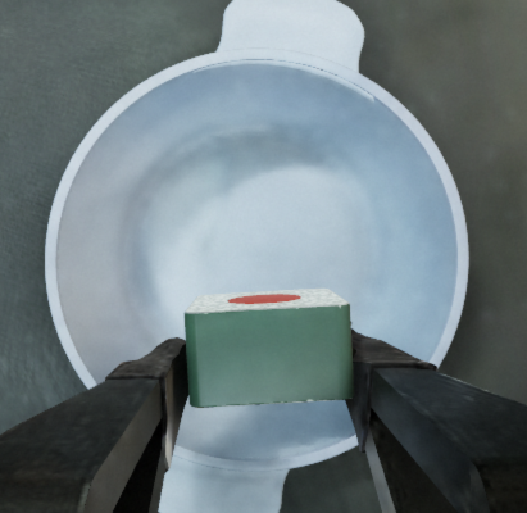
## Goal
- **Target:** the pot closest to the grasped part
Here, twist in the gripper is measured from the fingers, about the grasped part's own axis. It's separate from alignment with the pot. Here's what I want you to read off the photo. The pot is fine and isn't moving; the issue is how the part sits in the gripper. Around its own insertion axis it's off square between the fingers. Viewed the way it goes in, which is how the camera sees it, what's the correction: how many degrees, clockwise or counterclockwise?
2 degrees clockwise
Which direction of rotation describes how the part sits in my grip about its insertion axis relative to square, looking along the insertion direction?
Counterclockwise
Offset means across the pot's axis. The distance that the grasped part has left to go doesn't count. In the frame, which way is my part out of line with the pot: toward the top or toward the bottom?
bottom
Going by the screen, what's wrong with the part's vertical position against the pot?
It's low
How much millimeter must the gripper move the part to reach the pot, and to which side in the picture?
2.5 mm to the left
